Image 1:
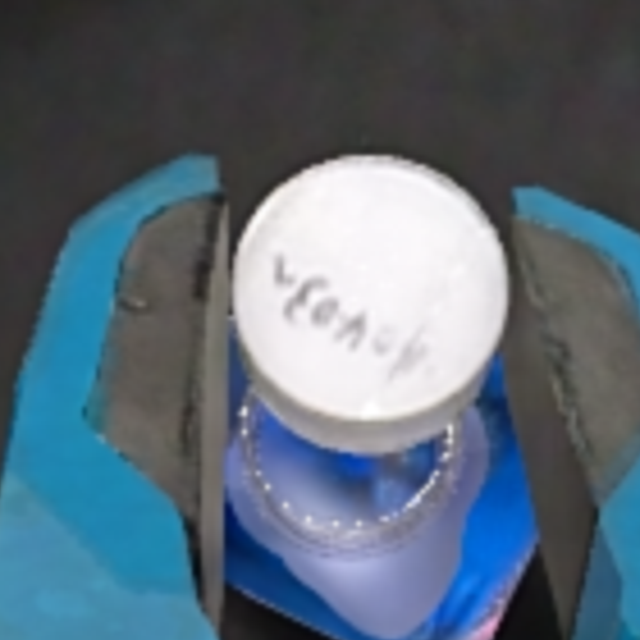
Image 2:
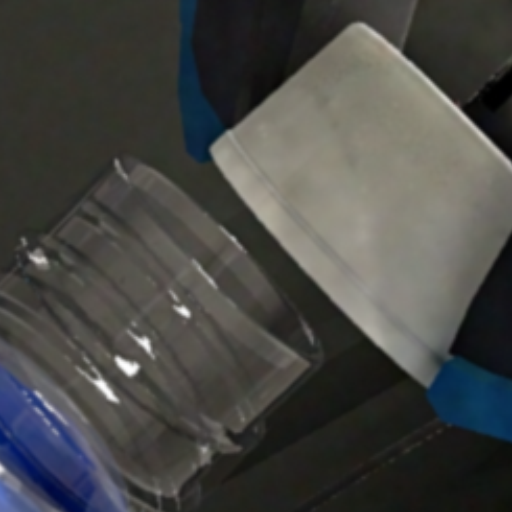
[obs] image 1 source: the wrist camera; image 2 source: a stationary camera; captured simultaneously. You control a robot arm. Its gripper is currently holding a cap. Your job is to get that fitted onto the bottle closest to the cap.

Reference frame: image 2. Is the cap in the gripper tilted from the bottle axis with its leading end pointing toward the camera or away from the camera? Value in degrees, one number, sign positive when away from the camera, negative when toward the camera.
-1
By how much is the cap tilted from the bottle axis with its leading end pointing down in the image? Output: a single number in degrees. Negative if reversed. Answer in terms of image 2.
0
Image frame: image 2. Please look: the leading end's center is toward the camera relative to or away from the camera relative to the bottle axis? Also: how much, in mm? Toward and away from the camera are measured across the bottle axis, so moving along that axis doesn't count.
away, 12.2 mm
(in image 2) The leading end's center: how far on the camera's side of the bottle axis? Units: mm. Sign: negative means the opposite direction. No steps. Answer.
-12.2
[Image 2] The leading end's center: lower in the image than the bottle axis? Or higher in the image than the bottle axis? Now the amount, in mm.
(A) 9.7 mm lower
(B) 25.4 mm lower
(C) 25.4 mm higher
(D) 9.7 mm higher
A
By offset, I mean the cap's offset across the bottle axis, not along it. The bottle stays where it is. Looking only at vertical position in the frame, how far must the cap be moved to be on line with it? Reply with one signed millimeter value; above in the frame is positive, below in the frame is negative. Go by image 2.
+9.7 mm
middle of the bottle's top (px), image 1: (347, 426)
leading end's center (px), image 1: (368, 324)
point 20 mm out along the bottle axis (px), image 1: (346, 408)
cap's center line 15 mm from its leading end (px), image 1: (368, 300)
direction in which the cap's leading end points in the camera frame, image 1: [-0.04, 0.42, 0.90]
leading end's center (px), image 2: (325, 268)
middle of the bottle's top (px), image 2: (222, 251)
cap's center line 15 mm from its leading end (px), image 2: (416, 183)
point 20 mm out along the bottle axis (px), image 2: (350, 128)
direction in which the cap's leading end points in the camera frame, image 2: [-0.71, 0.69, 0.15]
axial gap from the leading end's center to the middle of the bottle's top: 5.8 mm
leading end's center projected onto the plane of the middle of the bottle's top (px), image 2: (290, 300)
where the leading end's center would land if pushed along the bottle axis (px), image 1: (367, 331)
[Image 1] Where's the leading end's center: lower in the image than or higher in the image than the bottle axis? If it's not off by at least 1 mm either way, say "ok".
higher
